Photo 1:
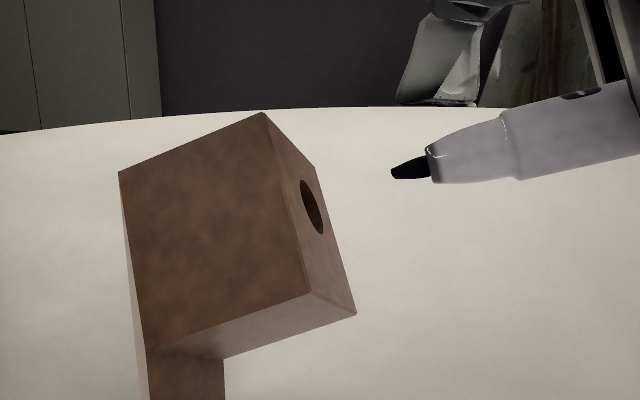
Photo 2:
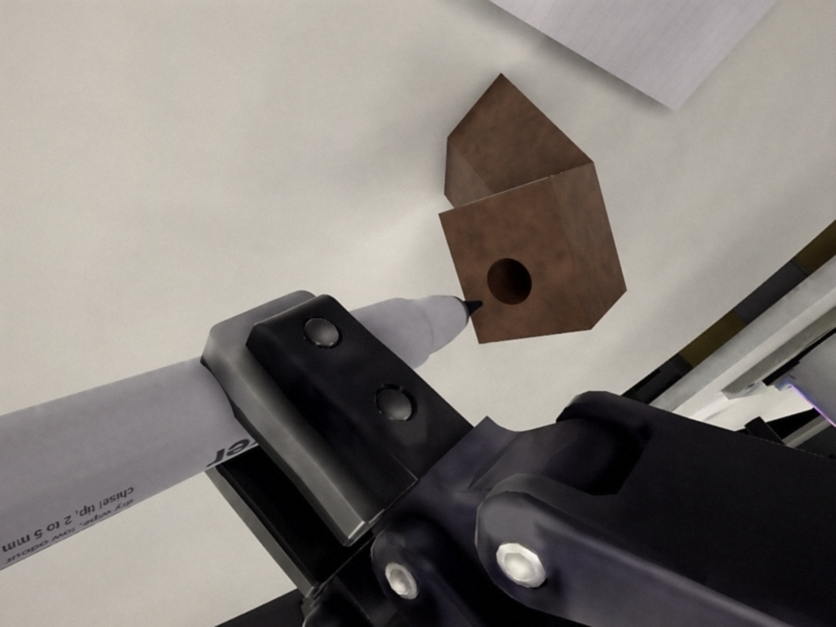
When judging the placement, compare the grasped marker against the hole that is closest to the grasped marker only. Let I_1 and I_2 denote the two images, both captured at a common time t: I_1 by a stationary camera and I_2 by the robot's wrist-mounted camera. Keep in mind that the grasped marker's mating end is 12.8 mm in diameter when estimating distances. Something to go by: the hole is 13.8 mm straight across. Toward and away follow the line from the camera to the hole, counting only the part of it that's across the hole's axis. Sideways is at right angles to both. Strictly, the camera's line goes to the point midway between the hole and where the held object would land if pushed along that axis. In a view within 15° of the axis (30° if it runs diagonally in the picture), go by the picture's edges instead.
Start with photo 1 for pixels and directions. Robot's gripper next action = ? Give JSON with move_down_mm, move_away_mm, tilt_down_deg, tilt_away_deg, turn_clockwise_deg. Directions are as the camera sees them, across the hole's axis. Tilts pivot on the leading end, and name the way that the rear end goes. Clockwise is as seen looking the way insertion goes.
{"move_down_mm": 0.5, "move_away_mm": 0.1, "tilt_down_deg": -7, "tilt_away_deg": -3, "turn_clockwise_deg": 0}
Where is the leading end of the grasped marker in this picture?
(391, 174)
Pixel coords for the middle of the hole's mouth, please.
(311, 207)
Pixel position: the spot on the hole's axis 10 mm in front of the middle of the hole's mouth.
(350, 192)
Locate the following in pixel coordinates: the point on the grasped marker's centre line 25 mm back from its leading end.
(500, 148)
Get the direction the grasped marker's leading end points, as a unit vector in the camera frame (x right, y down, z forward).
[-0.96, 0.23, 0.15]
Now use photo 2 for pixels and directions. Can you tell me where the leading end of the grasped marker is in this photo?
(476, 305)
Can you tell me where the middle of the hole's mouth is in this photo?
(508, 281)
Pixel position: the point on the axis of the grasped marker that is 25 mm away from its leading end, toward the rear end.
(410, 330)
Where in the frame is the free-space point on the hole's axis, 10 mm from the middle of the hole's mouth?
(492, 292)
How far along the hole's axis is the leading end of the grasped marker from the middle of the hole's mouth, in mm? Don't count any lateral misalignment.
20.3 mm
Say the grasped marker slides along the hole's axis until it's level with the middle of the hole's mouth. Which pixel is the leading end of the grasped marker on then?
(510, 283)
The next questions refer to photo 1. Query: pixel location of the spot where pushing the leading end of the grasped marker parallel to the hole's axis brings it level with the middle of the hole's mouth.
(310, 205)
